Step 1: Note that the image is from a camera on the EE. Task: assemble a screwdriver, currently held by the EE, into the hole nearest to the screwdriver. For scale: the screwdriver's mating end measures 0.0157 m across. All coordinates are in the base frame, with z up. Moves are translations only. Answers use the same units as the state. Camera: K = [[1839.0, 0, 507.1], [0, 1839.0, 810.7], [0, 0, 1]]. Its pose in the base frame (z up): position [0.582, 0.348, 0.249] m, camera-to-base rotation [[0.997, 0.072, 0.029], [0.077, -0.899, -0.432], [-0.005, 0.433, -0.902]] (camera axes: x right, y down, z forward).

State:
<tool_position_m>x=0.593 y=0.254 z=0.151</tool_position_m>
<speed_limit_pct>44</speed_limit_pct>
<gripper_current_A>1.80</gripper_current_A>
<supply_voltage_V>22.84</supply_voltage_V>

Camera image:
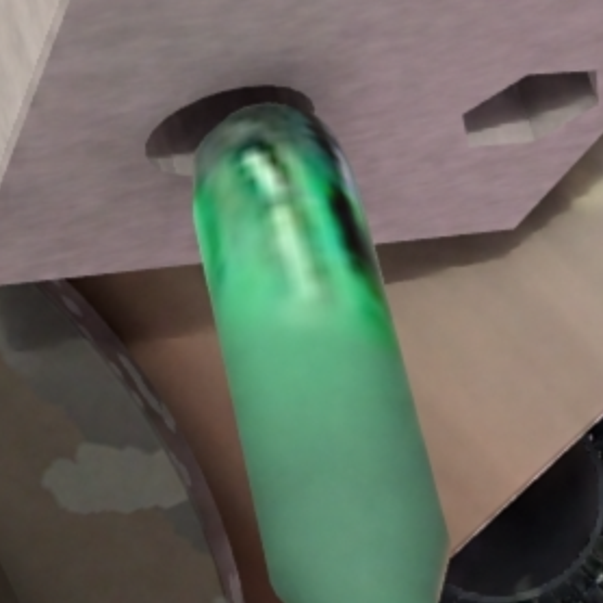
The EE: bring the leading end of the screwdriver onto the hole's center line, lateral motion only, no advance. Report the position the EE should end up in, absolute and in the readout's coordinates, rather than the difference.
x=0.591 y=0.252 z=0.149

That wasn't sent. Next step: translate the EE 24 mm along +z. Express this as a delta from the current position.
x=0.000 y=0.000 z=0.024

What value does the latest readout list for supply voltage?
22.84 V
